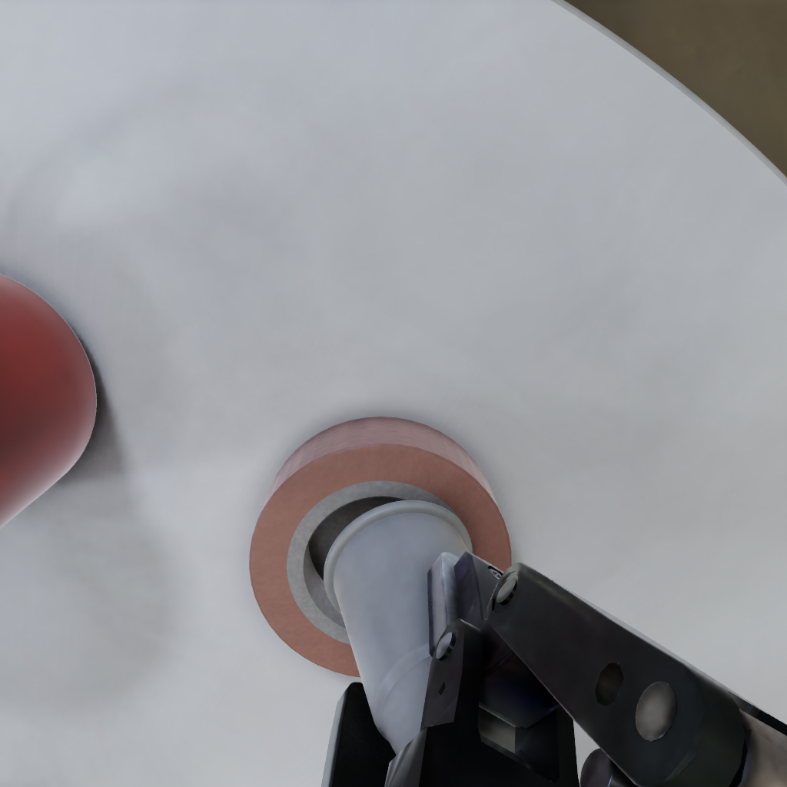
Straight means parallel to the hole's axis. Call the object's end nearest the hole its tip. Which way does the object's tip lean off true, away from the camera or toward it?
Toward

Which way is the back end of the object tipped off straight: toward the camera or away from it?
The back end is tipped away from the camera.

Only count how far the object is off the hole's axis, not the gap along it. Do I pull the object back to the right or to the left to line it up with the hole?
left

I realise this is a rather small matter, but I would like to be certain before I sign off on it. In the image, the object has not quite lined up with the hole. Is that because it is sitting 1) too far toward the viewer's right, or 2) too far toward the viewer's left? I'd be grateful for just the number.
1

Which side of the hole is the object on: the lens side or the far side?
the lens side

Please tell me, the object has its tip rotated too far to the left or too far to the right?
Too far to the left.
